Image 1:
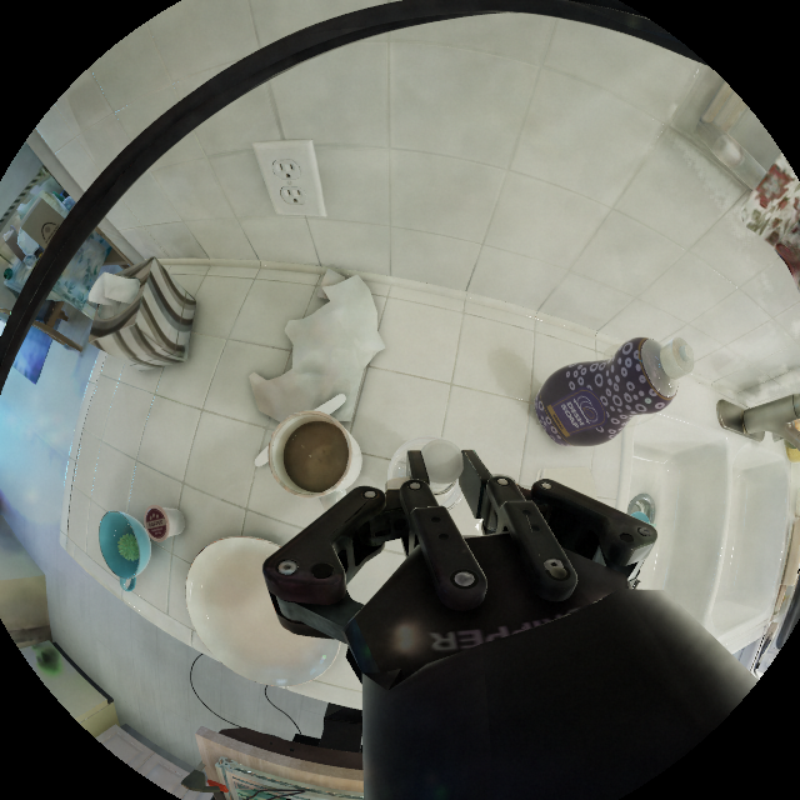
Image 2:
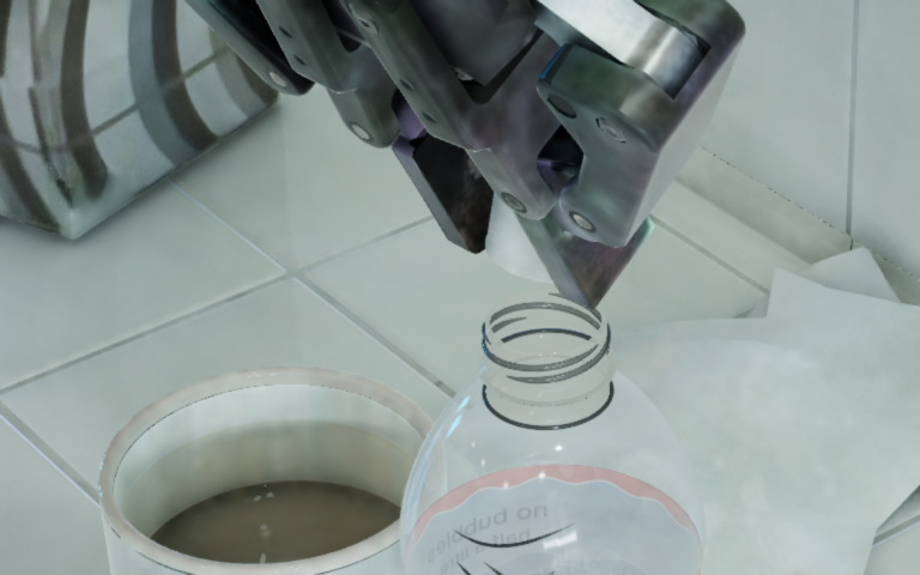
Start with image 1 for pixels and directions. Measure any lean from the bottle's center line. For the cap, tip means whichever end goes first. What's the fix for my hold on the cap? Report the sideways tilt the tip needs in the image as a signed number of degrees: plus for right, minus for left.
4°
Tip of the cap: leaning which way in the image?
Left
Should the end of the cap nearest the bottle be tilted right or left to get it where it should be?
right
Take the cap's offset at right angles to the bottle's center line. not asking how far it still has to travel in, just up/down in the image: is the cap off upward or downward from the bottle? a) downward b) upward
b
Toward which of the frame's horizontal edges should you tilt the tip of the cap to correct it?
Toward the top edge
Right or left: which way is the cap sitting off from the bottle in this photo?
left
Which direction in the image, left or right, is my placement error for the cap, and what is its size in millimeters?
Left, 2 mm
